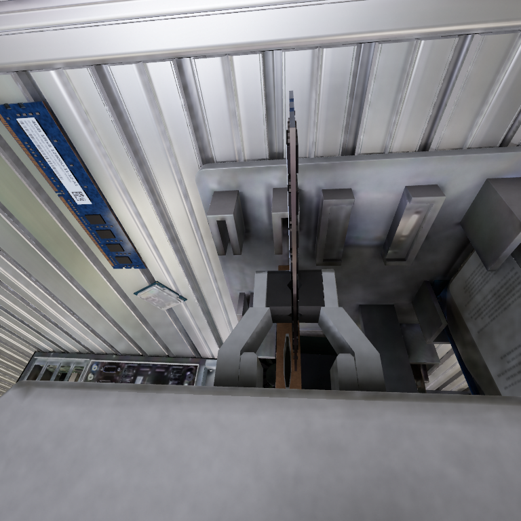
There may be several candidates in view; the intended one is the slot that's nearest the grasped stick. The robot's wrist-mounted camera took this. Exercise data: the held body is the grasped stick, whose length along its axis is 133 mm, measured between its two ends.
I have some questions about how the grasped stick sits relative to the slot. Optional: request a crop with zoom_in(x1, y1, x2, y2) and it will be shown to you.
zoom_in(190, 230, 410, 450)
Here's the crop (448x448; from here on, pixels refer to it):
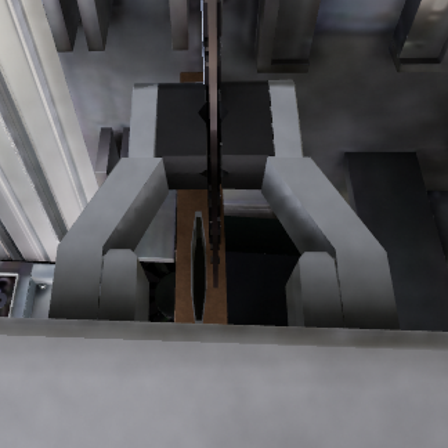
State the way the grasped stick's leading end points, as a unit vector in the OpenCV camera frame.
[0.09, 0.70, 0.71]
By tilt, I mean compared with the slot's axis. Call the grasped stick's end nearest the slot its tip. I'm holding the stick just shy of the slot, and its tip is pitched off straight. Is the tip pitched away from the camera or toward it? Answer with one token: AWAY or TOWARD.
TOWARD
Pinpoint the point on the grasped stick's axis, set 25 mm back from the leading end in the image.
(213,192)
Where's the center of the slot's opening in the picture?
(198,265)
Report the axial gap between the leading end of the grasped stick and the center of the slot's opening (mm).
4.7
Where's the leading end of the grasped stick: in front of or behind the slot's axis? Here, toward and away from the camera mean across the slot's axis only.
behind
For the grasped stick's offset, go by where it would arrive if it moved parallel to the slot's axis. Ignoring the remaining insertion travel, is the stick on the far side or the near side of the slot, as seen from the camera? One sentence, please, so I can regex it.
It is on the far side.
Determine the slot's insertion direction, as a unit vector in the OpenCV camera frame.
[0.09, 0.65, 0.75]
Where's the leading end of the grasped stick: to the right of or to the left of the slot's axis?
right
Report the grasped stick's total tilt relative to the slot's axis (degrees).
4
